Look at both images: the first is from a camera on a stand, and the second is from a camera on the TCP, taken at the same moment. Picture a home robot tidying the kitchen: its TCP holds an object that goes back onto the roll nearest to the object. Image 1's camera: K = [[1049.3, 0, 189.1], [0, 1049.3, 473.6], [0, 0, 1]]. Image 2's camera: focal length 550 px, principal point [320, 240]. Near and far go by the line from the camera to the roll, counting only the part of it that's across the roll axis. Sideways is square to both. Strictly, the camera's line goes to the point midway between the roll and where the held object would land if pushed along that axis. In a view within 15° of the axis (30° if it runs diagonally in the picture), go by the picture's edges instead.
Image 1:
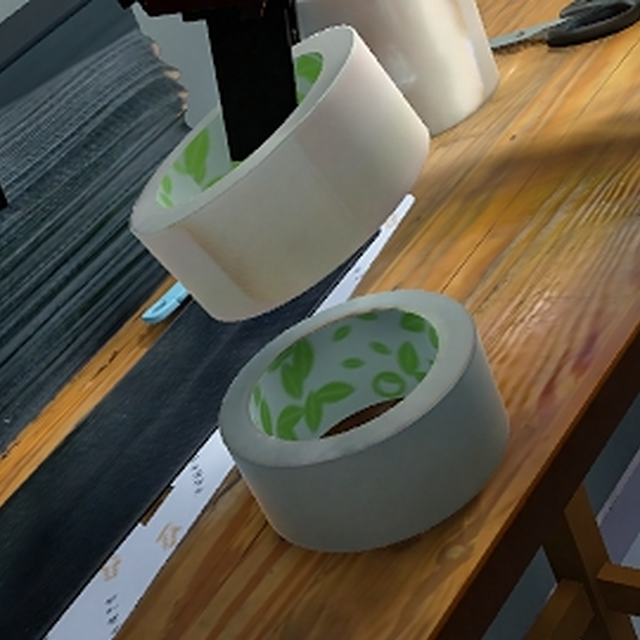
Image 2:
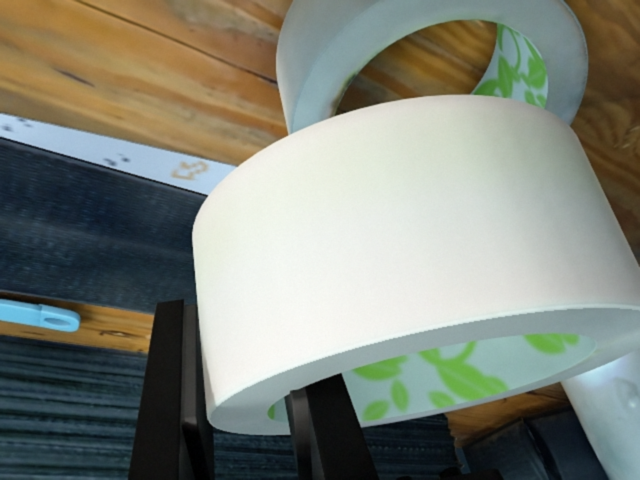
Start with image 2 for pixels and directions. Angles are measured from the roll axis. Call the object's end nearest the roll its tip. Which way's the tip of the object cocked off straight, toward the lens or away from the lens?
Toward
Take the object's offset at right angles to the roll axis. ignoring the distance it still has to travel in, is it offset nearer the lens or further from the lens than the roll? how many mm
nearer the lens, 19 mm
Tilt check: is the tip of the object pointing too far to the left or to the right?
right
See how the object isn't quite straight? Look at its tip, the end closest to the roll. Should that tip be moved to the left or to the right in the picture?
Left
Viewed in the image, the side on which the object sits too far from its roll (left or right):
Left
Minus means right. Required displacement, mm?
-27 mm
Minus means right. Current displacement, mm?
27 mm
